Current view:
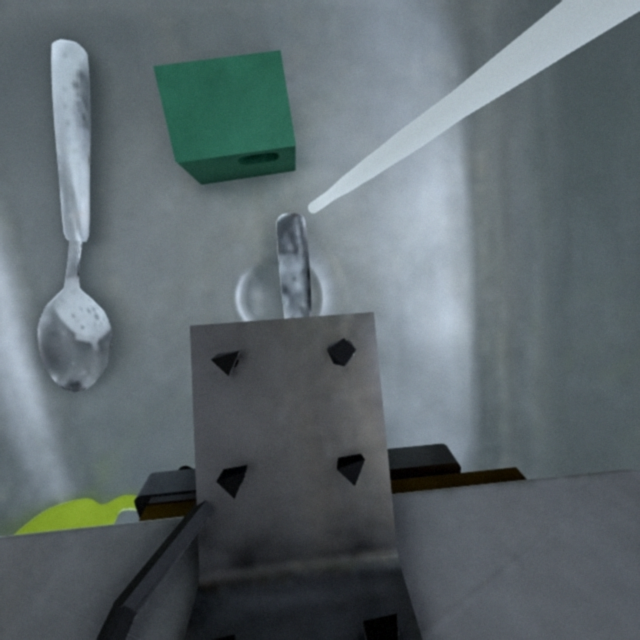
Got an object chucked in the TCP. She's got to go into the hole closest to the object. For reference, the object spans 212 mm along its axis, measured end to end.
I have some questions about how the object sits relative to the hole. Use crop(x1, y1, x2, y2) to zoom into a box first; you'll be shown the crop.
crop(170, 120, 400, 350)
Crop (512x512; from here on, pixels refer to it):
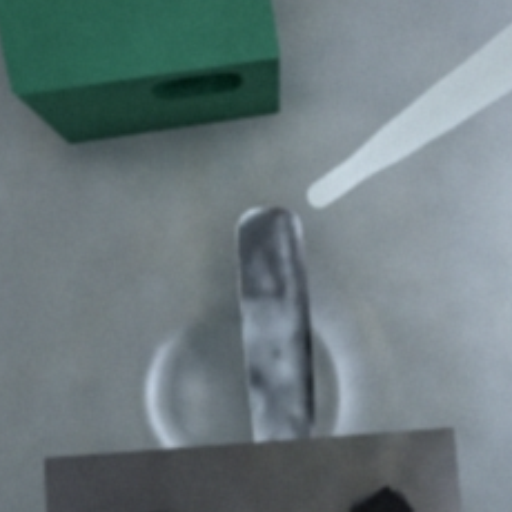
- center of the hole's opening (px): x=197, y=86
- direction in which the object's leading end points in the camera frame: [-0.07, -1.00, -0.01]
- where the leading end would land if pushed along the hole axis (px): x=245, y=79

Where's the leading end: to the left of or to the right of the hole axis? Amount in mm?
11.2 mm right

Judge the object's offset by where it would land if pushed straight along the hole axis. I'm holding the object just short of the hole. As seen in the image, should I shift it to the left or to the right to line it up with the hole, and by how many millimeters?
To the left, 11.2 mm

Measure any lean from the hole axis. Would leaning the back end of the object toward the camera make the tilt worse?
Yes

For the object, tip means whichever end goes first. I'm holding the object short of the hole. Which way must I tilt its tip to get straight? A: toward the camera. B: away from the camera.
A

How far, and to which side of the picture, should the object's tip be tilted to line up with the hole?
5.9° to the left
